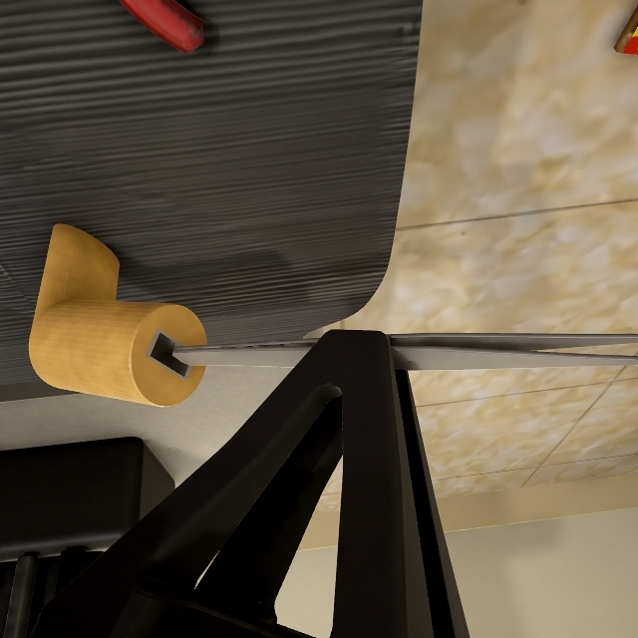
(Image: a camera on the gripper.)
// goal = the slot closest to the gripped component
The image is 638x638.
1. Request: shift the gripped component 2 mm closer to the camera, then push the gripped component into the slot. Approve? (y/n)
No. Tilt the gripped component's tail end 6° down in the image and 3° closer to the camera, pivoting on its leading end. Then make that move, and push it straight in.
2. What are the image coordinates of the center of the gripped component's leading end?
[178, 355]
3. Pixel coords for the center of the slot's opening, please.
[172, 355]
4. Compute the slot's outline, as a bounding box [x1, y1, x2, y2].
[149, 332, 193, 377]
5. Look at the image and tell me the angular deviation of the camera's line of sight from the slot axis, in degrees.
44°
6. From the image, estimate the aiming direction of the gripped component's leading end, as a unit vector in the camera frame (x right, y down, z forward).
[-0.88, 0.04, 0.47]
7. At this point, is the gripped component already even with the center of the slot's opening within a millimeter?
Yes
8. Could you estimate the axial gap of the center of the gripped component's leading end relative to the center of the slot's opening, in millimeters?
1 mm
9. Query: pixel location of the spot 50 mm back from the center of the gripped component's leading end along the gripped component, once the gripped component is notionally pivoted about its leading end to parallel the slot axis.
[337, 373]
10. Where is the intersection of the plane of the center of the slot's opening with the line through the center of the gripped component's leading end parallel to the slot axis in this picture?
[176, 355]
